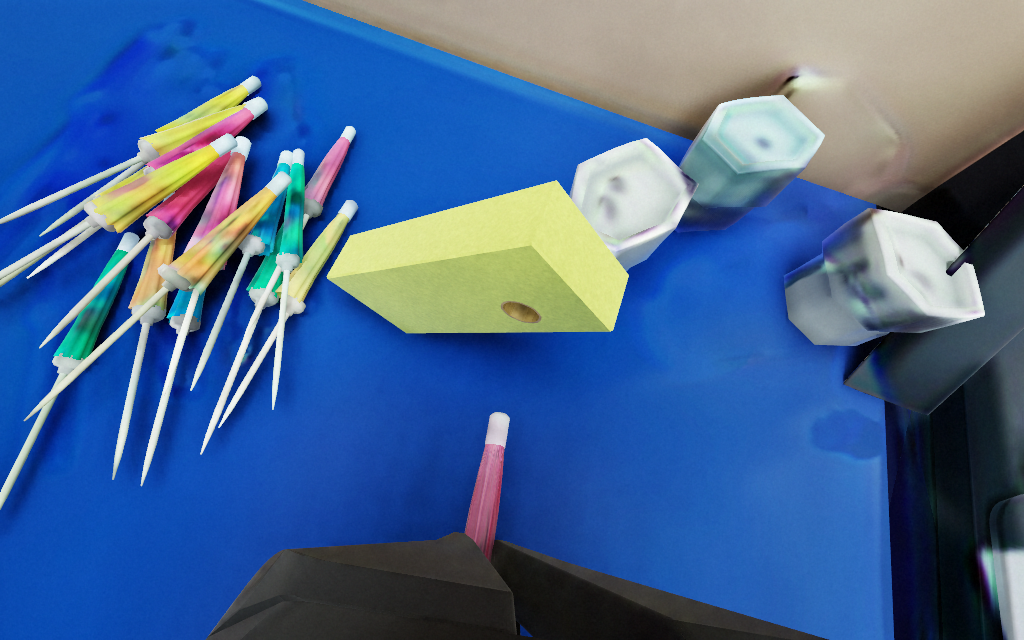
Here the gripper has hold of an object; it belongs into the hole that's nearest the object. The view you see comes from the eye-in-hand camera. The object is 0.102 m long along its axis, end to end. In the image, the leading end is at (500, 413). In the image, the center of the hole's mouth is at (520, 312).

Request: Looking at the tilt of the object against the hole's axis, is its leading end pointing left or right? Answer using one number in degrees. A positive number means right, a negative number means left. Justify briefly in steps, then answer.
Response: Leading end at (500, 413)
20 mm back along its center line: (486, 496)
If it were straight, that would be at (471, 493)
The difference has a component of 14.7 px right
At about 4.31 px/mm, that's 14.7 / 4.31 = 3.4 mm
Its back end leans asin(3.4 / 20) = 10° that way, so its leading end points left
=> -10
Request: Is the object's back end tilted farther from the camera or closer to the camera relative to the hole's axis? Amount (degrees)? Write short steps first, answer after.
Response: If it were straight, the object would be seen about 77° from end-on
It's seen about 73° from end-on
Its back end leans 77 - 73 = 4° closer to the camera, so its leading end points farther from the camera
=> Closer, 4°
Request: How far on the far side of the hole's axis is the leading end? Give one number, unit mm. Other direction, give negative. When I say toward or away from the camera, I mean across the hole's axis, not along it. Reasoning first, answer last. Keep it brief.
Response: Leading end at (500, 413), hole at (520, 312)
Gap along the axis ≈ 29.1 mm
Pushed straight in, it lands at (536, 314)
Its miss has a component of 4.0 px closer to the camera
Scale that way ≈ 1.51 px/mm
Offset = 4.0 / 1.51 = 2.6 mm
=> -2.6
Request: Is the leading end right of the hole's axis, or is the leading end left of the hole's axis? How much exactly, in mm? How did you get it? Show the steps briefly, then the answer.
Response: Leading end at (500, 413), hole at (520, 312)
Gap along the axis ≈ 29.1 mm
Pushed straight in, it lands at (536, 314)
Its miss has a component of 15.5 px right
Scale that way ≈ 3.63 px/mm
Offset = 15.5 / 3.63 = 4.3 mm
=> Right, 4.3 mm
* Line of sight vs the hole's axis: 66°
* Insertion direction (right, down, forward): [0.33, -0.86, 0.39]
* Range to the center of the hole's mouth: 13.6 cm
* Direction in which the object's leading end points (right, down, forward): [0.16, -0.87, 0.46]
